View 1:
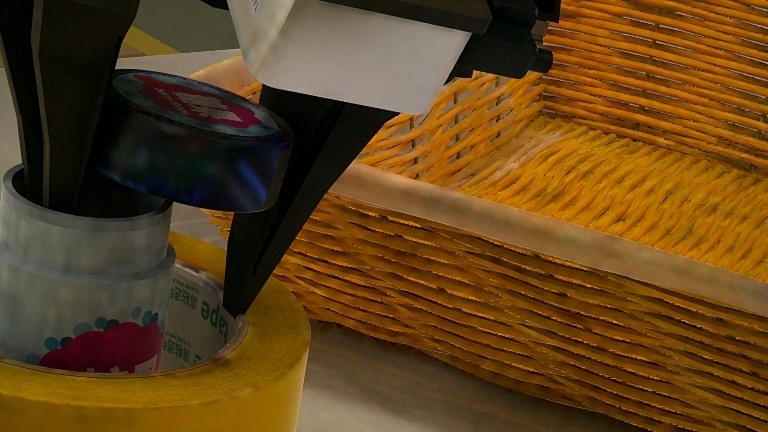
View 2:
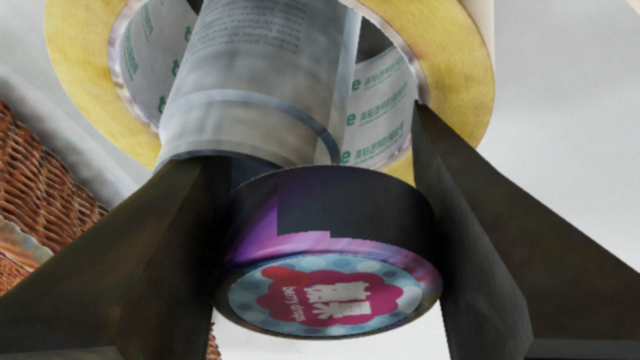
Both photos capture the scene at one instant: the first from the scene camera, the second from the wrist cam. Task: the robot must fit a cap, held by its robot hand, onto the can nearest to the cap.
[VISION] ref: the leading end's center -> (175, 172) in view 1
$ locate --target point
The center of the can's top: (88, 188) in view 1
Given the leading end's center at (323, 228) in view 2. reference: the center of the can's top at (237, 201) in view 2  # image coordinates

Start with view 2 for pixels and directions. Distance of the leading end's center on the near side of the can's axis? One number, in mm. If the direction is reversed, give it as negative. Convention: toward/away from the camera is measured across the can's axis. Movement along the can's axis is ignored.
3.5

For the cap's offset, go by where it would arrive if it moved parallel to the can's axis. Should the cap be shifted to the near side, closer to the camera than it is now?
No

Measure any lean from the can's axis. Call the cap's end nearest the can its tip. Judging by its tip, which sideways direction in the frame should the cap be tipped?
Right

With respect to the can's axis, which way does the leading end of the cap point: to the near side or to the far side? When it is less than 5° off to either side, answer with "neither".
neither

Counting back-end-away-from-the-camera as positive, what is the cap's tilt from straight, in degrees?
-3 degrees
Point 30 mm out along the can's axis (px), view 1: (103, 67)
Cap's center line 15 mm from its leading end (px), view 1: (193, 112)
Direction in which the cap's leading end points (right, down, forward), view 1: [-0.29, 0.92, 0.27]
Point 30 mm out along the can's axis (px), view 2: (206, 326)
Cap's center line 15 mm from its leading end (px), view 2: (325, 291)
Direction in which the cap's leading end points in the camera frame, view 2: [-0.02, -0.82, 0.57]
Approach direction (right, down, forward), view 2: [0.14, -0.83, 0.54]
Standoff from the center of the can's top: 4.6 mm
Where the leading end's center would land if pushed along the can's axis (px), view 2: (326, 211)
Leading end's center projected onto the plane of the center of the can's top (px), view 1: (173, 190)
